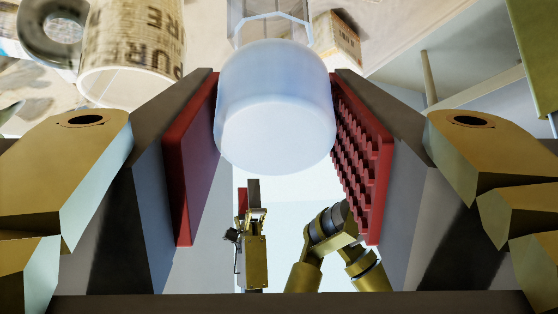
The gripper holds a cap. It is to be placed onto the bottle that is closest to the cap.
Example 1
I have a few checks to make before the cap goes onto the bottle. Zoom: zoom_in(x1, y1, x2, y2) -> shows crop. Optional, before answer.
zoom_in(180, 0, 460, 280)
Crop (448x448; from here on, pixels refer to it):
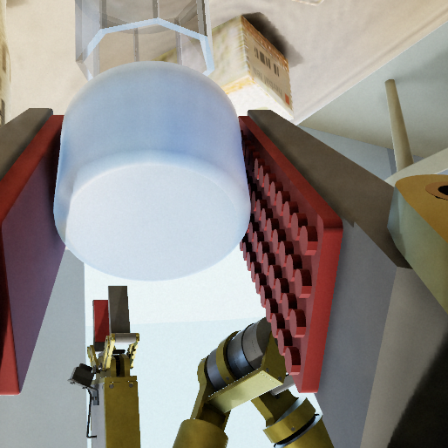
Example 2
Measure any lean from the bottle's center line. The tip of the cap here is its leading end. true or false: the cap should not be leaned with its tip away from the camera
true
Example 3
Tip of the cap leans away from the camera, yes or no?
Yes
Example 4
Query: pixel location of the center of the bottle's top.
[146, 65]
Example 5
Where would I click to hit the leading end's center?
[150, 136]
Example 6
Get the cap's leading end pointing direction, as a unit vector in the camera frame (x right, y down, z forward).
[-0.02, -0.77, 0.64]
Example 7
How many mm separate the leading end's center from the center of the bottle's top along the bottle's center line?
15.2 mm
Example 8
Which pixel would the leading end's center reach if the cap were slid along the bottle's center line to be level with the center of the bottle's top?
[147, 64]
